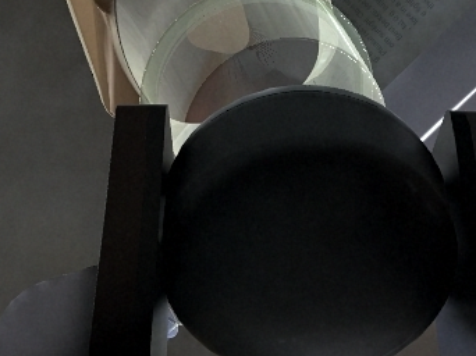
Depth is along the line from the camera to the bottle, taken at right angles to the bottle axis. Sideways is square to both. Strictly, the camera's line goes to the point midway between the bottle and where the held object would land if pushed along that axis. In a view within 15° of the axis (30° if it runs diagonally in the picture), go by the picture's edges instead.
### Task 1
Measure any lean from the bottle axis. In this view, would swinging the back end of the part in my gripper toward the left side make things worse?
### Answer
Yes

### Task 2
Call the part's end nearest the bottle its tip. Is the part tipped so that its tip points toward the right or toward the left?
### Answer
Its tip points toward the right.

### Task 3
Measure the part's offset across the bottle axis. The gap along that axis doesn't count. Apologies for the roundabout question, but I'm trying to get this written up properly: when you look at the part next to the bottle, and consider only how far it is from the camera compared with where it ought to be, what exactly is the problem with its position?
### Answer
It's too far from the camera

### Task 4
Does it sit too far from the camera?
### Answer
Yes.

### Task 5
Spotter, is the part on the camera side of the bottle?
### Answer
No
